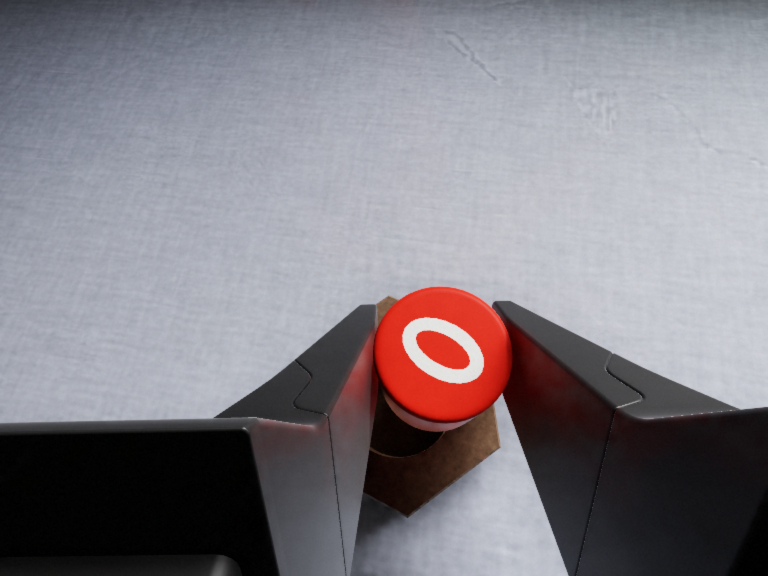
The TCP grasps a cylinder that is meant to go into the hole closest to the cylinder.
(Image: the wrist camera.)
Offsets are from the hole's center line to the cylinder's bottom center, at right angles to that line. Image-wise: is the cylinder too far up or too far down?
Too far up
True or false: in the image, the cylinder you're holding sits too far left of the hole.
False
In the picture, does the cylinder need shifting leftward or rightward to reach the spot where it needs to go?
It needs shifting leftward.
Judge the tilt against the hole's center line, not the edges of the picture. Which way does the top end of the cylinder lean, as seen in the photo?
Right
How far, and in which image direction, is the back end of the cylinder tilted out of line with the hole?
2° to the right
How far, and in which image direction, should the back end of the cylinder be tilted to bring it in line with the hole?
2° to the left
